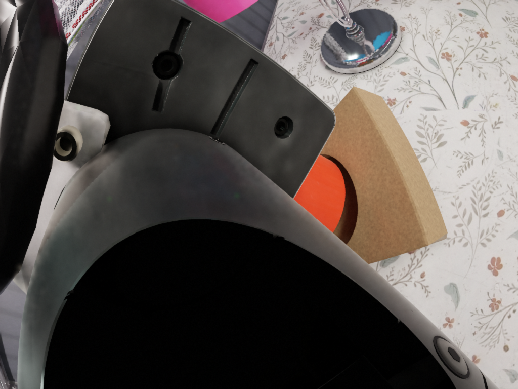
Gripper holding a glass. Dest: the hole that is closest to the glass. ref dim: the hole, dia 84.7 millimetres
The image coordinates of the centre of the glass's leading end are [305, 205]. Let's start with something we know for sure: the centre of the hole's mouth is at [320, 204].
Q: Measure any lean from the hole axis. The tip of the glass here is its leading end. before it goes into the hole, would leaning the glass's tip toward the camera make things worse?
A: no

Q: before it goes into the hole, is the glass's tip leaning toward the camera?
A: no

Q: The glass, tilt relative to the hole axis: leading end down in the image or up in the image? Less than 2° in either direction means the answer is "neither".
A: Down

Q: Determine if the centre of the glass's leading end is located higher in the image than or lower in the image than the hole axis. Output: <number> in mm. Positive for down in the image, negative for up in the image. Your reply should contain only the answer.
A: -0.8

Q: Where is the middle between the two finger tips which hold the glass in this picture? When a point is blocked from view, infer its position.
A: [147, 139]

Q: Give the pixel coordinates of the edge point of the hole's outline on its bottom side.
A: [324, 253]

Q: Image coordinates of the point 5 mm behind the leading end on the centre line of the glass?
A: [300, 203]

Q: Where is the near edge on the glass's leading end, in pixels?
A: [345, 202]

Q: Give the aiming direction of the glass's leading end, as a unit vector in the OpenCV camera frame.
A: [0.83, 0.31, 0.46]

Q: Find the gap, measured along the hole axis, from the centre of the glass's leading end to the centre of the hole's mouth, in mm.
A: 15.8 mm

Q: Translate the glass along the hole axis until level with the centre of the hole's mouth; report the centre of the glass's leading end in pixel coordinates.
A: [320, 203]

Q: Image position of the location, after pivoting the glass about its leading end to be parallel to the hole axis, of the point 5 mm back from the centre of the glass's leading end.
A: [300, 205]
